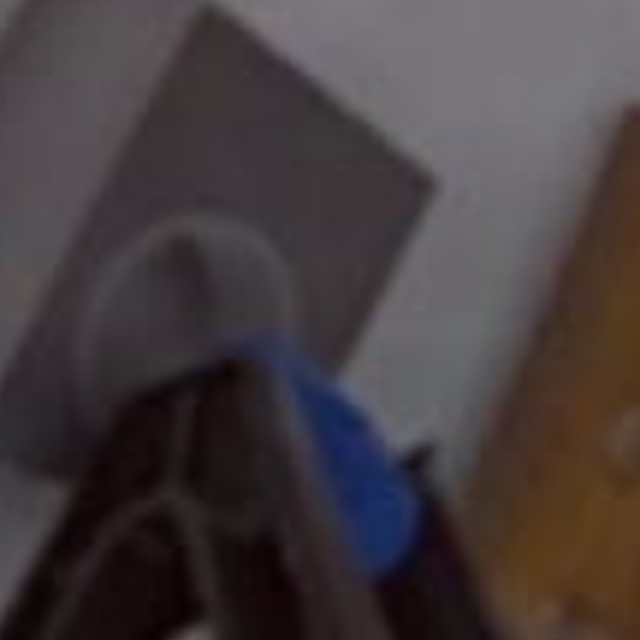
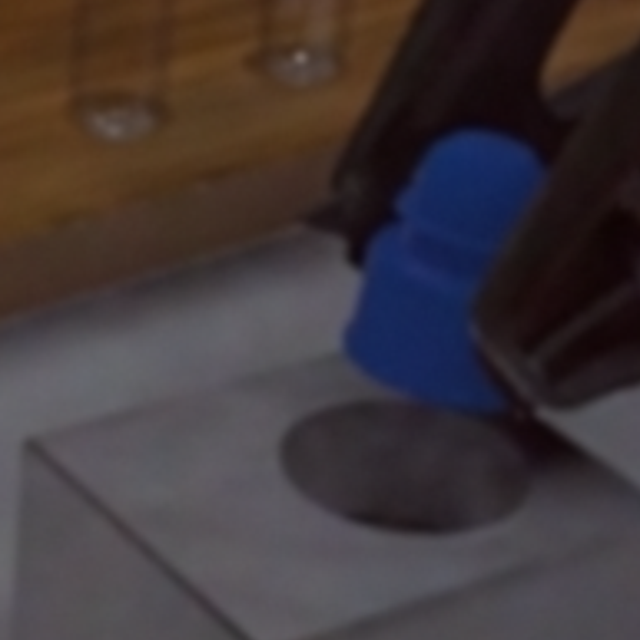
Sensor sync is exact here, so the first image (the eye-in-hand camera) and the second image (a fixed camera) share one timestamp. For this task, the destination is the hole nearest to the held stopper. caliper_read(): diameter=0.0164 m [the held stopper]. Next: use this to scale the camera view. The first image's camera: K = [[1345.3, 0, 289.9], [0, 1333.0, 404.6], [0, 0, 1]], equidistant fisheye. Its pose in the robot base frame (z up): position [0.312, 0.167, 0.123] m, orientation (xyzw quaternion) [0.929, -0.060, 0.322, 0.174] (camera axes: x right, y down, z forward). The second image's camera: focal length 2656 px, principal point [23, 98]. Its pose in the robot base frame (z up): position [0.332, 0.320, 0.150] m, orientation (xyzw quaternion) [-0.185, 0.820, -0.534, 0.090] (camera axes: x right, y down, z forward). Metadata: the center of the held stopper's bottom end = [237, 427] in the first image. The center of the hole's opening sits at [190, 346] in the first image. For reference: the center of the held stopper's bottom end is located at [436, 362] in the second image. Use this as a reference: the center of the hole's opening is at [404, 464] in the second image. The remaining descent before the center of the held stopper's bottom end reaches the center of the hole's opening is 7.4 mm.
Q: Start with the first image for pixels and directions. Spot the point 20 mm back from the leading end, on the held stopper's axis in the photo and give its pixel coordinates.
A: [376, 538]

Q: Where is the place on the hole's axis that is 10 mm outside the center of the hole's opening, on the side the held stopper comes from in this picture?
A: [259, 377]

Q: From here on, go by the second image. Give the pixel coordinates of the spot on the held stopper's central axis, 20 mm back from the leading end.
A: [493, 148]

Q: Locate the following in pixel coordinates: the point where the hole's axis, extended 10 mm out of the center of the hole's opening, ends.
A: [417, 362]

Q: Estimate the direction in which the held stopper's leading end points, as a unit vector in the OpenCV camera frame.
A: [-0.18, 0.92, 0.35]

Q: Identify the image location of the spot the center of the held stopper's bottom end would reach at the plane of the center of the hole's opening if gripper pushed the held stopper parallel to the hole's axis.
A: [426, 437]

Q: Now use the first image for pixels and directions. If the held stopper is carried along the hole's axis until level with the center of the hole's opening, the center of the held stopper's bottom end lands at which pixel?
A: [188, 402]

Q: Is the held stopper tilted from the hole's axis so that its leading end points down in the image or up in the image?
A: up

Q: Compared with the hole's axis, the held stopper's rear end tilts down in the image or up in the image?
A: down

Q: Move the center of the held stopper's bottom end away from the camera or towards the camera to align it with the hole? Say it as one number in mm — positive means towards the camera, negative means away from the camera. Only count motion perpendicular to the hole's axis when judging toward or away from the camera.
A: 2.4

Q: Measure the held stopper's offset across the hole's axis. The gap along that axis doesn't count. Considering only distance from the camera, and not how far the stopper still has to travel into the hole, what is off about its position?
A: It is too far from the camera

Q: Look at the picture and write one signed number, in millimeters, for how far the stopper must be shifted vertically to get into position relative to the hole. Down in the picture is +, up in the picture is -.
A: -4.6 mm

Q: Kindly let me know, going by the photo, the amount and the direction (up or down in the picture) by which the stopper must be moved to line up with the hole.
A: Up, 4.6 mm

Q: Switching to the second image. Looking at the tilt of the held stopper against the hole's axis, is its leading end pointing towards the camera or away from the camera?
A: towards
